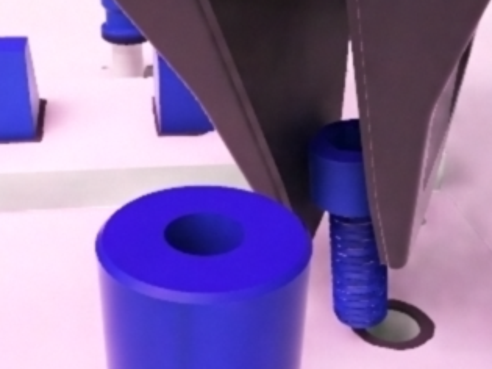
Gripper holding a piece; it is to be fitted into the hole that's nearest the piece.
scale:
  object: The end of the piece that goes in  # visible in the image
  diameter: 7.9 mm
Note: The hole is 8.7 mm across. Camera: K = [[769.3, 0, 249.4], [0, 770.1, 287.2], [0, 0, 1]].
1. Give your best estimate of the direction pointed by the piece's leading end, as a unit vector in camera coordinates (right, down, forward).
[0.10, 0.79, 0.60]
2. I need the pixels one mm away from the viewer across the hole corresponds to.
4.0
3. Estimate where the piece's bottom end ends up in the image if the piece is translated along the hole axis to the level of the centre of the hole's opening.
(358, 323)
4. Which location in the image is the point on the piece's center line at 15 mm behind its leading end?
(358, 224)
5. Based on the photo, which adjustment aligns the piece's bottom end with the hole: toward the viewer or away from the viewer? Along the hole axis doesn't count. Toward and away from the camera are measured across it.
Away
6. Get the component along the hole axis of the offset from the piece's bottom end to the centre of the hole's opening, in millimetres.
2.3
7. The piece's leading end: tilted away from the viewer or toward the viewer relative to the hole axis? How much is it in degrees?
4° away
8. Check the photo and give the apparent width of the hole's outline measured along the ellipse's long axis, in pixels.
58
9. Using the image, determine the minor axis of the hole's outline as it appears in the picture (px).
35
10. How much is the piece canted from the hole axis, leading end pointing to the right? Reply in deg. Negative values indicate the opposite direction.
+7
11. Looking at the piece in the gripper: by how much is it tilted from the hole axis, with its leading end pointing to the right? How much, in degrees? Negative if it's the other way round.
+7
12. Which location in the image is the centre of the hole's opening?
(391, 323)
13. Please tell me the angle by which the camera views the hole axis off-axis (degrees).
53
